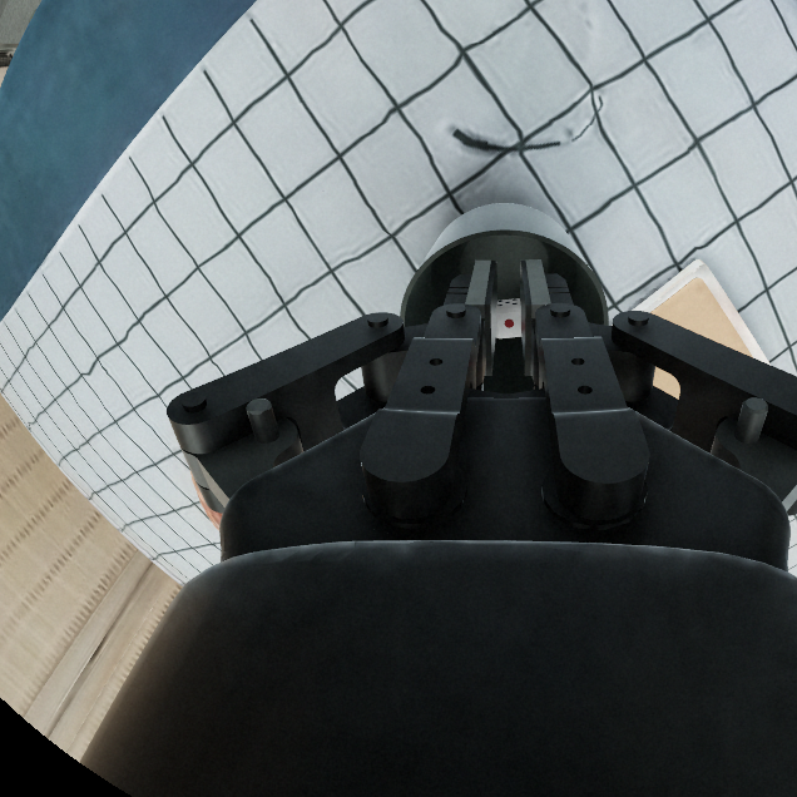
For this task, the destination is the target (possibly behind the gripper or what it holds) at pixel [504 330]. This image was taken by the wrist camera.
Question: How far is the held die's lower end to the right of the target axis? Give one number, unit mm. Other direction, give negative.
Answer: 2.0
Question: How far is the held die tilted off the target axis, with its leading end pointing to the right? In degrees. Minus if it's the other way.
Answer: 1
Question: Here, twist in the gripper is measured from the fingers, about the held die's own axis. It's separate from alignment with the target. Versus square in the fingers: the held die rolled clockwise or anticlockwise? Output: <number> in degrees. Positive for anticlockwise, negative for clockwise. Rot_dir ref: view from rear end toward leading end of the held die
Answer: 6
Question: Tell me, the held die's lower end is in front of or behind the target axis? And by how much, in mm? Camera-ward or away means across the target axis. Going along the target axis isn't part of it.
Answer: 7.2 mm in front
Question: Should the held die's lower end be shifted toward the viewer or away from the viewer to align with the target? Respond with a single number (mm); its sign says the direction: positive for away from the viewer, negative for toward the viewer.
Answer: 7.2
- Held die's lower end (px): (509, 313)
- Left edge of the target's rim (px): (404, 329)
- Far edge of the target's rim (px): (504, 408)
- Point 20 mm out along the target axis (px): (504, 360)
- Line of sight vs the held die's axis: 18°
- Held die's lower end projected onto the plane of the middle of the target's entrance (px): (509, 312)
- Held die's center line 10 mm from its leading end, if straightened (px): (509, 326)
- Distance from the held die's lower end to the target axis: 7.5 mm
